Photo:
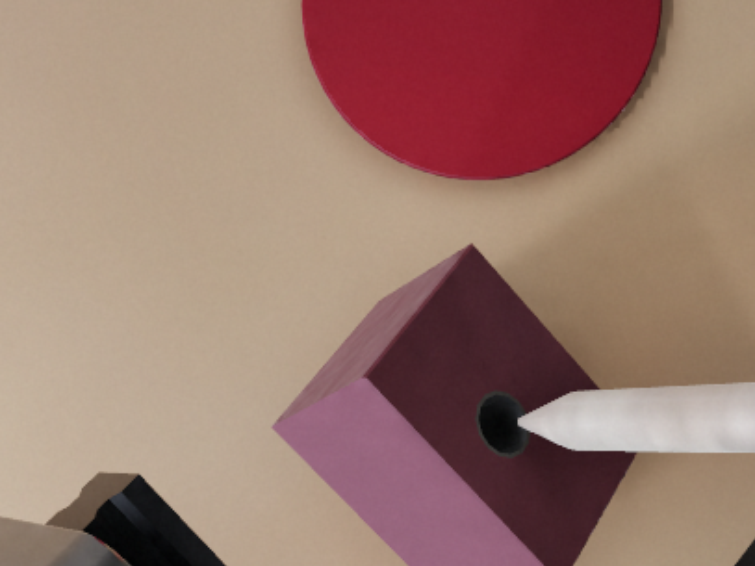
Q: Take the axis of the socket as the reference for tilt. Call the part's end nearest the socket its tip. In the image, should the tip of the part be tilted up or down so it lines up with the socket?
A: down

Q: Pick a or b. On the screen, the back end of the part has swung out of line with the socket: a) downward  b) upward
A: a

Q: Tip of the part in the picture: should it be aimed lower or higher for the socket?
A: lower

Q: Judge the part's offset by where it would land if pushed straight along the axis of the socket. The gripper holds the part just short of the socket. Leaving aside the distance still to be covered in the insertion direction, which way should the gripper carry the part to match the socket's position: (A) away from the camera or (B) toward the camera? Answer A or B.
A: B

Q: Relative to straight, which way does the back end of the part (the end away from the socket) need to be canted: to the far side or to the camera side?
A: Far side
